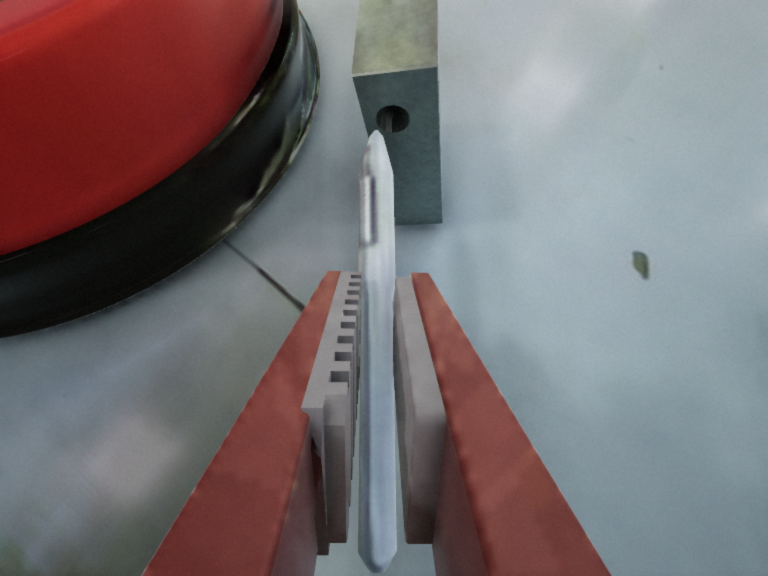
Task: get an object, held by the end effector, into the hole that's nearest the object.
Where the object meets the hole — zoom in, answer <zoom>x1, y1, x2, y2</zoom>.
<zoom>280, 100, 460, 280</zoom>
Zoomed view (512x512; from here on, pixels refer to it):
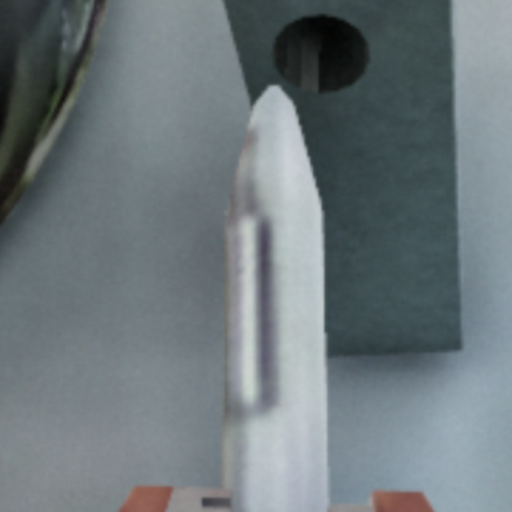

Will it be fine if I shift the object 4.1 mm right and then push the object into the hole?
Not yet. Swing the object's rear end 3° left, pivoting on its leading end. Then make that move, and guide it straight in.
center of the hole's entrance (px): (320, 55)
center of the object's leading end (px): (274, 89)
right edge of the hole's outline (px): (369, 58)
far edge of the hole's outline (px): (317, 93)
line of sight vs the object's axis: 46°
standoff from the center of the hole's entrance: 4.1 mm
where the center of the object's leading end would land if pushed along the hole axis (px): (276, 54)
